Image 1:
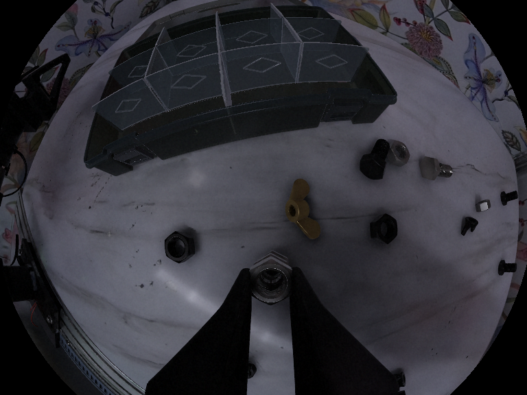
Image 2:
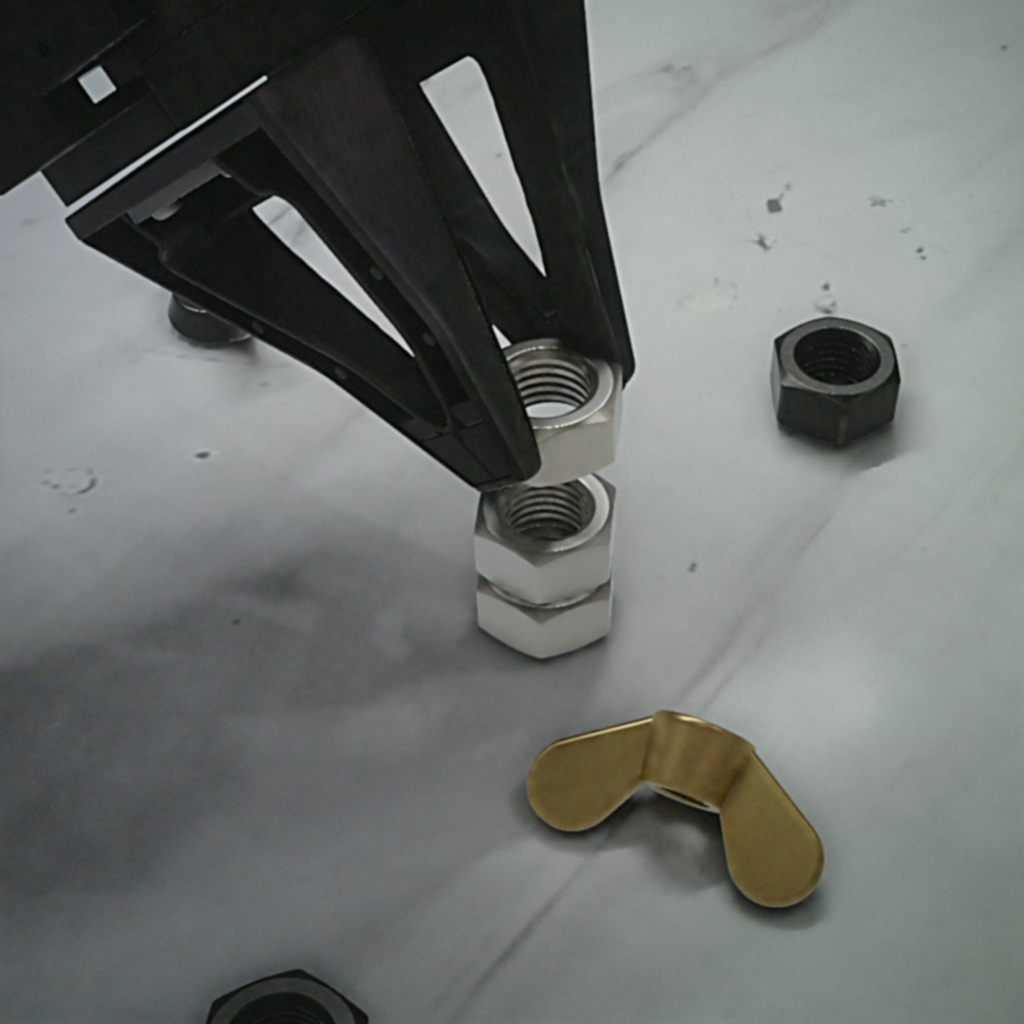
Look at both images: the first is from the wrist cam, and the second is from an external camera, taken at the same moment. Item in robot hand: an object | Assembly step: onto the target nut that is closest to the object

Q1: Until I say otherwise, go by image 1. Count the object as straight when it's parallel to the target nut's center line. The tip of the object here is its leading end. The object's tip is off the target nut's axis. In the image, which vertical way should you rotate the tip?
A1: Down
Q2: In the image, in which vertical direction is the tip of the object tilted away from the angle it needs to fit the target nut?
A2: Up
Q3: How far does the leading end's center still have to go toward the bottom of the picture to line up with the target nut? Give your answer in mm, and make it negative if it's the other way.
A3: 0.4
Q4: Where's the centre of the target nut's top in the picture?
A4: (270,273)
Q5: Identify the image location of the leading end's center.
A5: (270,277)
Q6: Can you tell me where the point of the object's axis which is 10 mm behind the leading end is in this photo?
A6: (270,282)
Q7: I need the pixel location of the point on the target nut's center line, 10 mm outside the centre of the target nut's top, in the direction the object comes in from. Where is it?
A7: (270,276)
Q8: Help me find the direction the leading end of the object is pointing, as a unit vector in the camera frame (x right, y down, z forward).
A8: [0.02, 0.16, 0.99]
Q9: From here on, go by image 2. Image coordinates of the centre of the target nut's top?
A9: (546,504)
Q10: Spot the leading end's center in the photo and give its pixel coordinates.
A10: (549,436)
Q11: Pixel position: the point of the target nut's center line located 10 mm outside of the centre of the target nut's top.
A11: (546,463)
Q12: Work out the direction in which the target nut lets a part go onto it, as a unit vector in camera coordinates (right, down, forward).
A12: [0.02, 0.69, 0.72]
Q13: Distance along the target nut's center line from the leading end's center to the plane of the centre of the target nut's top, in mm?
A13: 16.4 mm
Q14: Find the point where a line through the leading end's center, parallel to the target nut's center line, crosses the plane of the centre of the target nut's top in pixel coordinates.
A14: (549,504)
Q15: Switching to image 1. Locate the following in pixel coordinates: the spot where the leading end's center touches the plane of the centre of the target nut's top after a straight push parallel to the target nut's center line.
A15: (270,272)
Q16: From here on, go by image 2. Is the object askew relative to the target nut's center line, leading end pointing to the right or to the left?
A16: Right
